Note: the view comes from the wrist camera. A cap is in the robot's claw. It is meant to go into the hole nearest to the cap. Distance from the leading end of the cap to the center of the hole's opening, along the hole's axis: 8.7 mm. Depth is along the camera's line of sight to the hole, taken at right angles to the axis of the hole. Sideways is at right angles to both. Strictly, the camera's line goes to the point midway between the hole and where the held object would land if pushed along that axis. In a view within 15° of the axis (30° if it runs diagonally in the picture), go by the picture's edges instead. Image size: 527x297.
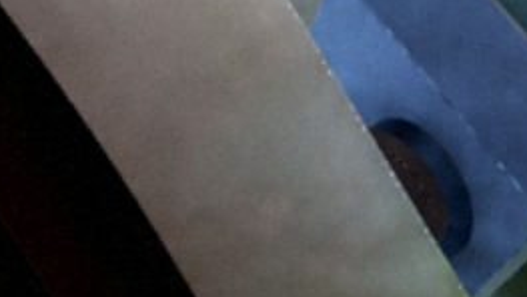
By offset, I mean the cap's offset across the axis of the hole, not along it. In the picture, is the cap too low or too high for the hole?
It's too high in the picture.
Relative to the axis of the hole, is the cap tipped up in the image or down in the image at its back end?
down
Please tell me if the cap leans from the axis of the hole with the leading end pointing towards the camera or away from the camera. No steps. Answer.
away
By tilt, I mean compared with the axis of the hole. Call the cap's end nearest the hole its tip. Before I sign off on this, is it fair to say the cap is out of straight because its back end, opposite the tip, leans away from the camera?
No
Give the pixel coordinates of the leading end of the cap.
[380, 192]
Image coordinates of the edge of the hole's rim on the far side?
[380, 209]
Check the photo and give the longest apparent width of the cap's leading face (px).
155
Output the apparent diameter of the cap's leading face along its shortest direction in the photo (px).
102
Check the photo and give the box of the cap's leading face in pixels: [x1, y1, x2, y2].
[317, 124, 448, 255]
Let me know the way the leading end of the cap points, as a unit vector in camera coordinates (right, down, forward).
[0.50, -0.50, 0.71]
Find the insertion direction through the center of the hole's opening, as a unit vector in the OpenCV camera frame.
[0.70, -0.39, 0.60]
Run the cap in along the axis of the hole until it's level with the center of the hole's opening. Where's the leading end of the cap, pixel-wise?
[408, 175]
